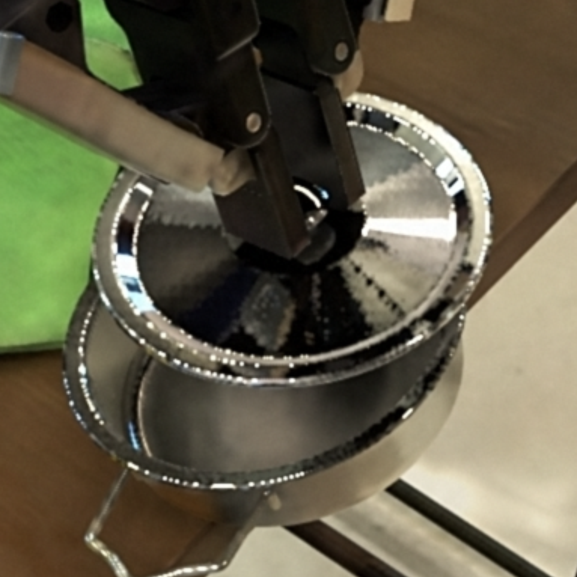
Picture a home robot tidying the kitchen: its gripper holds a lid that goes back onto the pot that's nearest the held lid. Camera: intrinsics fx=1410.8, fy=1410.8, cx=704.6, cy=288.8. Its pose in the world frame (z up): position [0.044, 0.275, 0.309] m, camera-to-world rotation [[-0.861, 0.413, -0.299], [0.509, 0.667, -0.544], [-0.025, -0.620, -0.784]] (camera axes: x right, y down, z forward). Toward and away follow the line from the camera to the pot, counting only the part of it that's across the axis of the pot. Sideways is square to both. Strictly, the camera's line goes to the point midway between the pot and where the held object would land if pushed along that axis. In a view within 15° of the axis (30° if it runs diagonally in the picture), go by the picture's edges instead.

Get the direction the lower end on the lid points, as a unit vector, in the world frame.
[0.09, -0.06, -0.99]
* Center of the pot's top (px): (266, 314)
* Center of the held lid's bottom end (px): (298, 232)
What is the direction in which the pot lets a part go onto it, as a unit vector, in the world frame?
[0.00, 0.00, -1.00]
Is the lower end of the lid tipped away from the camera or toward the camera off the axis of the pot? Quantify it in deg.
Away, 3 deg
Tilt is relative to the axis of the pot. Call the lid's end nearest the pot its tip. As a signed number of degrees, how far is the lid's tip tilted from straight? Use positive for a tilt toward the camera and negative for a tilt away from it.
-3°
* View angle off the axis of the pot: 41 deg
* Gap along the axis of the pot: 5.2 mm
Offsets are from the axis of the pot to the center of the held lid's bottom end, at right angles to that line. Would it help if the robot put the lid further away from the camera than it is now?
No
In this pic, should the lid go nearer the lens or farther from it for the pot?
Nearer
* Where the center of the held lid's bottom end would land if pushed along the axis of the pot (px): (303, 245)
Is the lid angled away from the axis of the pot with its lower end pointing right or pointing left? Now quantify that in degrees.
Left, 6 deg
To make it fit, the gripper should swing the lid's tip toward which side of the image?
Right
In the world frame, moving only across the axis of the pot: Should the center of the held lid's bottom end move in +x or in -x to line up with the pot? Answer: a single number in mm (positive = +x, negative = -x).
15.9
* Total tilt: 6 deg
